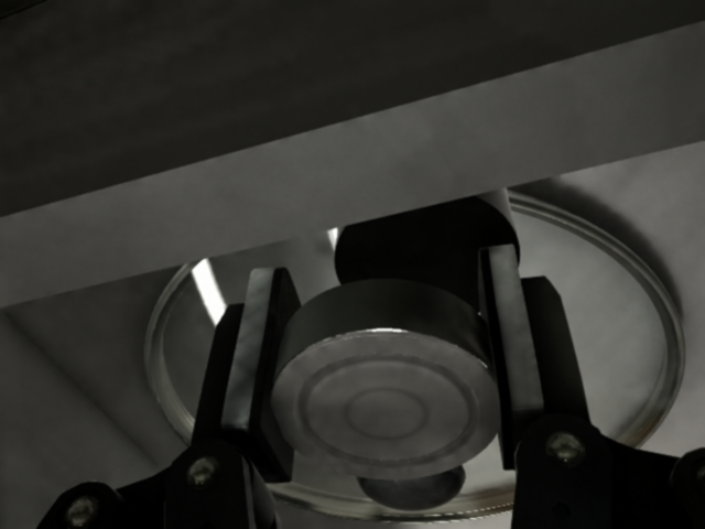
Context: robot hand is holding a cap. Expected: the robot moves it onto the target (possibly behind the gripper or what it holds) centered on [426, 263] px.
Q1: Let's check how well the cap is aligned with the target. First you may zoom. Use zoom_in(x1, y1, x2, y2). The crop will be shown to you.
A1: zoom_in(130, 70, 540, 480)
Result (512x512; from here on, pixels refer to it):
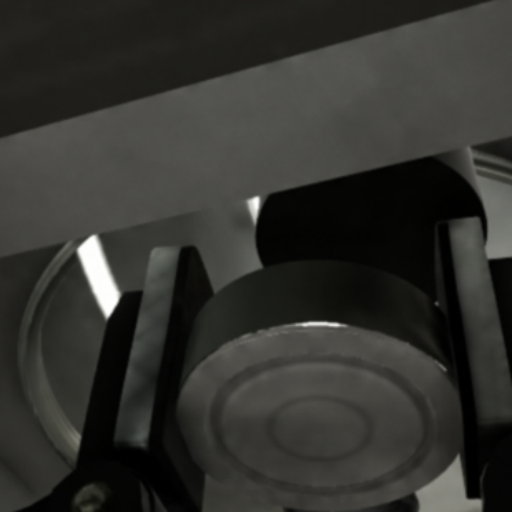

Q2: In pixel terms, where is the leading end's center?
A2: [320, 360]

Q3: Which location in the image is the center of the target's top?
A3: [369, 241]

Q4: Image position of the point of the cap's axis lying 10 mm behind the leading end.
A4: [319, 414]

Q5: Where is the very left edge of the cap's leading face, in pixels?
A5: [188, 361]

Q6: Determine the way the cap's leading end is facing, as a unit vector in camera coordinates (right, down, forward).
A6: [0.05, -0.64, 0.77]

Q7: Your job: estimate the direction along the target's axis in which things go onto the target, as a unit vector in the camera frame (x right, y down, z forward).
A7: [0.04, -0.67, 0.74]

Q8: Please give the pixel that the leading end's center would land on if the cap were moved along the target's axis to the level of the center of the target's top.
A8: [321, 243]

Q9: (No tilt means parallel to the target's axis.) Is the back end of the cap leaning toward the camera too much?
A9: Yes

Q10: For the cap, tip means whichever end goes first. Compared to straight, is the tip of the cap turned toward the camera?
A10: No

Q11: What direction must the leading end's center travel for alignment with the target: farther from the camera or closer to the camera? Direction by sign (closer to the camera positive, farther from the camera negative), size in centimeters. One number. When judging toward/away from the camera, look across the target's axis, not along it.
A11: 0.02

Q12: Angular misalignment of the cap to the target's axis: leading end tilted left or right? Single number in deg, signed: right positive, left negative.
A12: 0
